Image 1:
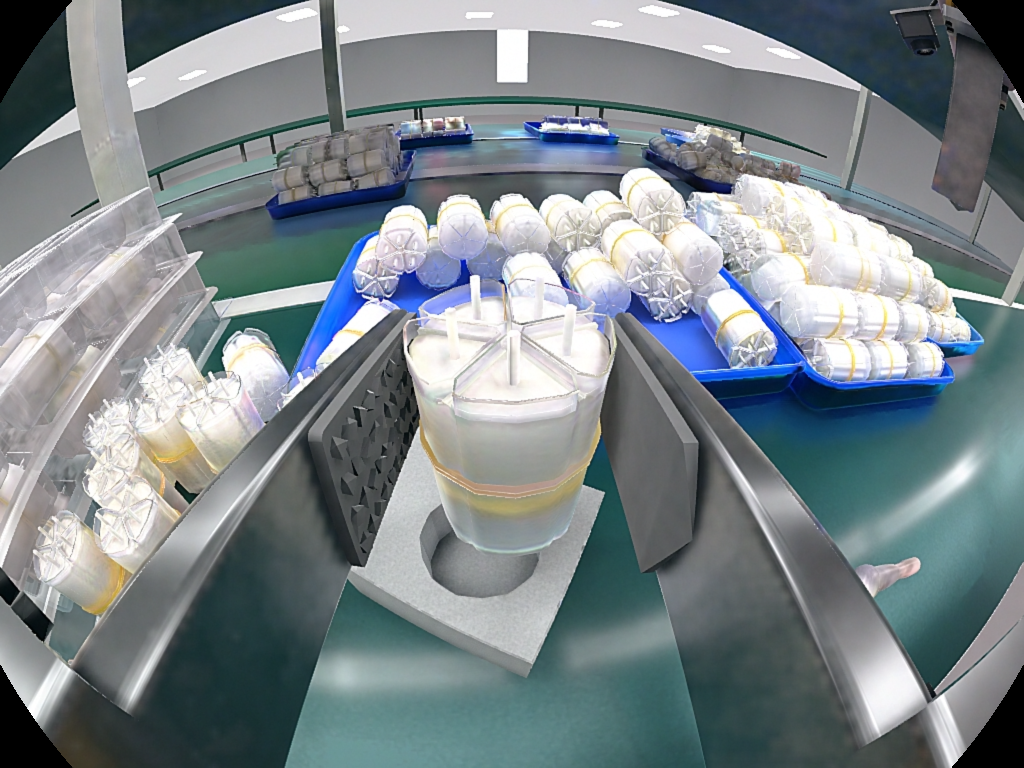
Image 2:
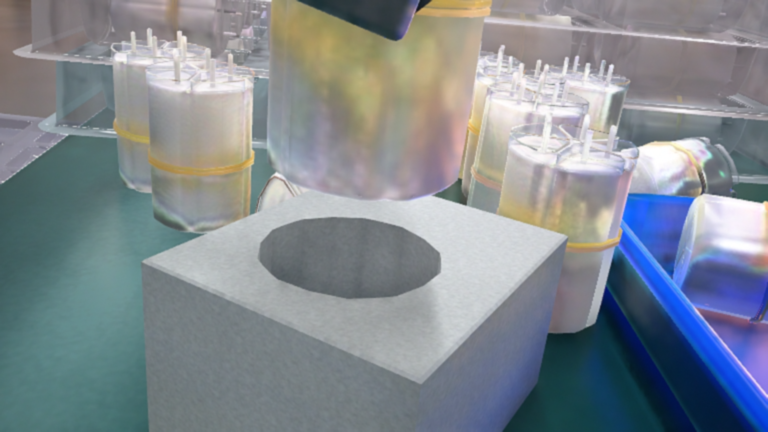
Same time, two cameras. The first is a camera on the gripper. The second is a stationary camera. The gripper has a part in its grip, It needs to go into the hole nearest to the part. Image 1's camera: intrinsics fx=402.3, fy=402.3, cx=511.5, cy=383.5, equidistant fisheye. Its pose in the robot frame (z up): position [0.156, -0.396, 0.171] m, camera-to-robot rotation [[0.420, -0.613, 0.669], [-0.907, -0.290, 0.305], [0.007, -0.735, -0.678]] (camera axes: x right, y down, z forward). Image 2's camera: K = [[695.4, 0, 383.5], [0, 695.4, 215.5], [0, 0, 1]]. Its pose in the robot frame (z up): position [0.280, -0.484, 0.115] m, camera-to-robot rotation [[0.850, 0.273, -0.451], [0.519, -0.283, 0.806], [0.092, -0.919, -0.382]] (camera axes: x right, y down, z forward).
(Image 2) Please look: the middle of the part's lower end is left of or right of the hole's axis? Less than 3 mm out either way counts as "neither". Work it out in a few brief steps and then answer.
Leading end at x=362, y=169, hole at x=350, y=252
Gap along the axis ≈ 23.4 mm
Pushed straight in, it lands at x=354, y=273
Its miss has a component of 5.2 px right
Scale that way ≈ 4.55 px/mm
Offset = 5.2 / 4.55 = 1.1 mm
Answer: neither

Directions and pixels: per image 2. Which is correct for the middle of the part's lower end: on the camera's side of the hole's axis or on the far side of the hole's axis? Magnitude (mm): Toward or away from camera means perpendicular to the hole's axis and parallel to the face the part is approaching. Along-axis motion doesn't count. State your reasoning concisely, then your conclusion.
Image 2: leading end at x=362, y=169, hole at x=350, y=252
Image 1: leading end at x=509, y=499, hole at x=480, y=540
Let g be the gap along the axis, d the offset away from image 2's camera, and s the offset to the right in image 2
s ≈ 1.1 mm
In image 2 it looks 16.9 mm out along the axis: 0.9 g + 0.43 d = 16.9
In image 1 it looks 9.8 mm across the axis (right is positive): -1.0 d + 0.04 s = 9.8
Solving: g = 23.4 mm, d = -9.8 mm
Answer: Camera's side, 9.8 mm
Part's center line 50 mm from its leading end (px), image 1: x=509, y=365
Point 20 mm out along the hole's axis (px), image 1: x=477, y=511
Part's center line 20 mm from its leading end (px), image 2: x=372, y=69
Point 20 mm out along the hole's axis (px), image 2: x=357, y=169
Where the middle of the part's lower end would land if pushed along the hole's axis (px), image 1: x=509, y=534
